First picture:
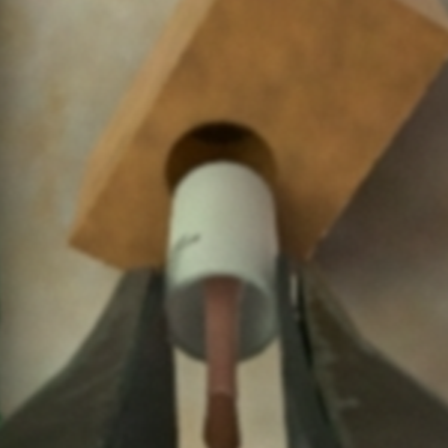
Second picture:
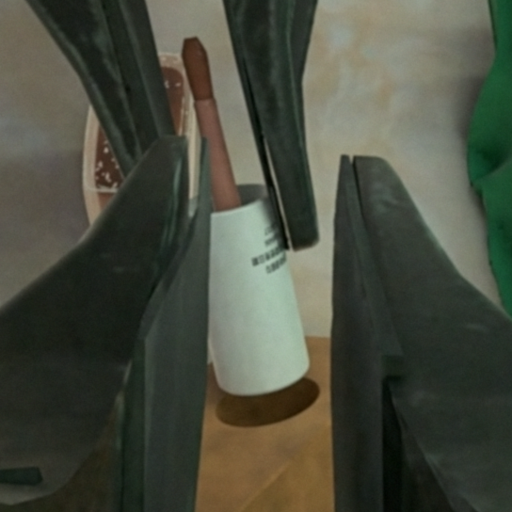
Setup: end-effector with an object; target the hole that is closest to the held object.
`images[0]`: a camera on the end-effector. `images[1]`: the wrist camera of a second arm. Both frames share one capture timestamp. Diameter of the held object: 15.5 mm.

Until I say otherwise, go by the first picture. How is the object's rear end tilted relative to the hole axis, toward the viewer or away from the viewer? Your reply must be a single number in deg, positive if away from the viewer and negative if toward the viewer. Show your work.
If it were straight, the object would be seen about 27° from end-on
It's seen about 28° from end-on
Its rear end leans 28 - 27 = 1° away from the viewer, so its leading end points toward the viewer
Final answer: 1
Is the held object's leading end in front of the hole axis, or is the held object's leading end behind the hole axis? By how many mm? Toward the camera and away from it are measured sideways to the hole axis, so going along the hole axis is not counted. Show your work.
The first picture: leading end at [223, 205], hole at [221, 172]
The second picture: leading end at [264, 376], hole at [267, 400]
Let g be the gap along the axis, d the offset away from the first picture's camera, and s the offset to the right in the first picture
s ≈ 0.3 mm
In the first picture it looks 5.1 mm out along the axis: 0.43 g + 0.9 d = 5.1
In the second picture it looks 4.0 mm out along the axis: 0.91 g + 0.41 d + 0.06 s = 4.0
Solving: g = 2.3 mm, d = 4.6 mm
Final answer: 4.6 mm behind
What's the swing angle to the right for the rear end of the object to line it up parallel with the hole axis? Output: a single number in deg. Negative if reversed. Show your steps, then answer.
Leading end at [223, 205]
50 mm back along its center line: [221, 409]
If it were straight, that would be at [226, 406]
The difference has a component of 4.7 px to the left
At about 8.75 px/mm, that's 4.7 / 8.75 = 0.5 mm
Its rear end leans asin(0.5 / 50) = 1° that way, so its leading end points to the right
Final answer: 1
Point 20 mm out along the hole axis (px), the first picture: [221, 235]
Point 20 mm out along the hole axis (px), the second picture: [241, 287]
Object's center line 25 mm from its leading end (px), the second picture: [233, 234]
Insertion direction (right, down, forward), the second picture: [0.21, 0.96, 0.20]
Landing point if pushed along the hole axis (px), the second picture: [267, 388]
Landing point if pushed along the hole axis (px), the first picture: [223, 199]
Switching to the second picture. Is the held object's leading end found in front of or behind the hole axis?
Behind
